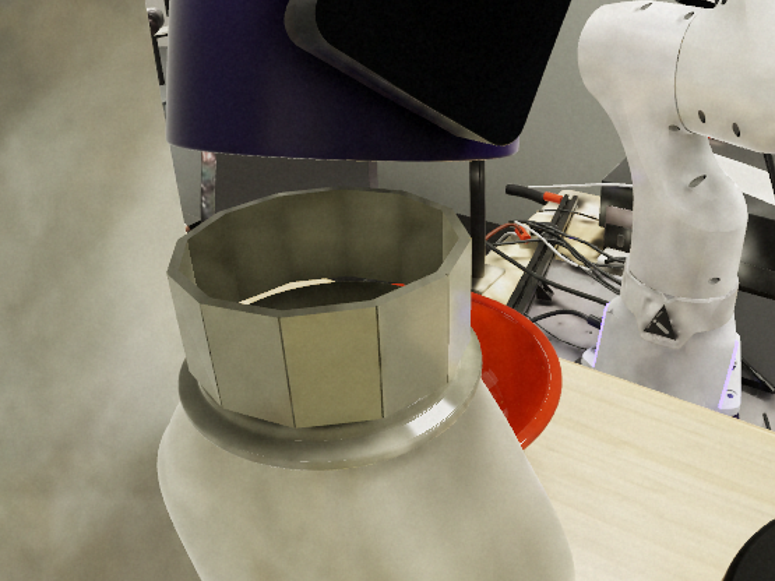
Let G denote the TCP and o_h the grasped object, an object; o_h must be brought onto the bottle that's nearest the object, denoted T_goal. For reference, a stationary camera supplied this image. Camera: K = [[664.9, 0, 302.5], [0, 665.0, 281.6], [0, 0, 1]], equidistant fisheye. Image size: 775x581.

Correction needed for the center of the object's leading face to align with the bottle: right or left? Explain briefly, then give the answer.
Leading end at (345,141), bottle at (317,237)
Gap along the axis ≈ 10.6 mm
Pushed straight on, it lands at (352,224)
Its miss has a component of 36.7 px right
Scale that way ≈ 8.23 px/mm
Offset = 36.7 / 8.23 = 4.5 mm
=> left
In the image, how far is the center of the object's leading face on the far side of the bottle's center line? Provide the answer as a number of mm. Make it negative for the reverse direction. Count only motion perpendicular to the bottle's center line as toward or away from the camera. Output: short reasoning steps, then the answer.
Leading end at (345,141), bottle at (317,237)
Gap along the axis ≈ 10.6 mm
Pushed straight on, it lands at (352,224)
Its miss has a component of 9.9 px farther from the camera
Scale that way ≈ 3.28 px/mm
Offset = 9.9 / 3.28 = 3.0 mm
=> 3.0
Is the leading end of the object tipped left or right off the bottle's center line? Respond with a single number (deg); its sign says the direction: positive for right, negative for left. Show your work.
Leading end at (345,141)
10 mm back along its center line: (346,57)
If it were straight, that would be at (336,58)
The difference has a component of 10.2 px right
At about 8.73 px/mm, that's 10.2 / 8.73 = 1.2 mm
Its upper end leans asin(1.2 / 10) = 7° that way, so its leading end points left
=> -7
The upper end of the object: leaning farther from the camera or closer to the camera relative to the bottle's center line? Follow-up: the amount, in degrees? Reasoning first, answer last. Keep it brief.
If it were straight, the object would be seen about 74° from end-on
It's seen about 85° from end-on
Its upper end leans 85 - 74 = 11° farther from the camera, so its leading end points closer to the camera
=> farther, 11 degrees
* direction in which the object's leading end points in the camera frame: [-0.01, 0.95, 0.30]
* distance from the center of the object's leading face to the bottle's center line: 5.4 mm
